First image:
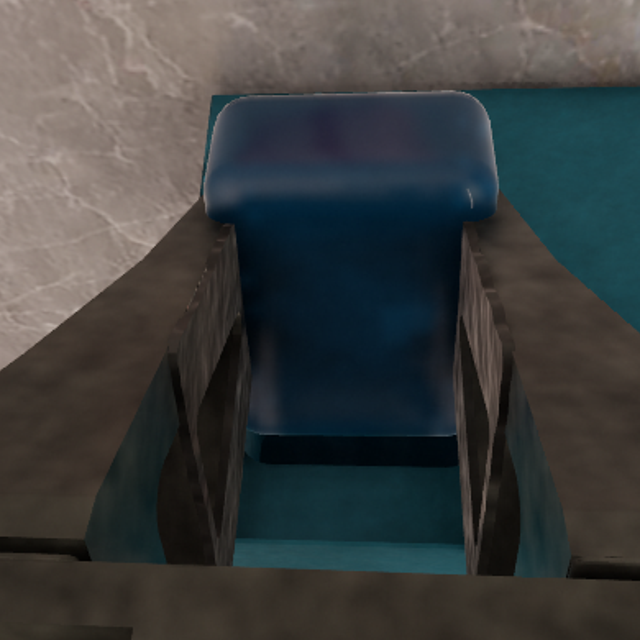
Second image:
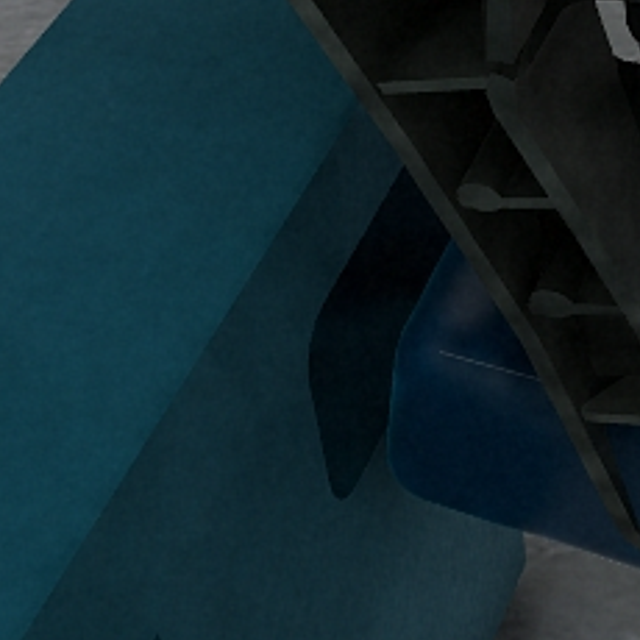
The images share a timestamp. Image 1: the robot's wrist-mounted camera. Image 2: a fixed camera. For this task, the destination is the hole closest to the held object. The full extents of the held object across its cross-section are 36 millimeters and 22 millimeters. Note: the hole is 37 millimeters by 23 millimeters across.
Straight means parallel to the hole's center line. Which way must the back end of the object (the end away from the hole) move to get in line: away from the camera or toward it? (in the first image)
Toward it

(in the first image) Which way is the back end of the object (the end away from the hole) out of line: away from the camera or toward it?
Away from the camera

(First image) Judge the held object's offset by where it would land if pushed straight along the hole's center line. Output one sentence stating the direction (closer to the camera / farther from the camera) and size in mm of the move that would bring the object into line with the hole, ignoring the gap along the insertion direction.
Move it 1.6 mm farther from the camera.

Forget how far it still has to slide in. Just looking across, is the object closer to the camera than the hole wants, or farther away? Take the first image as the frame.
closer
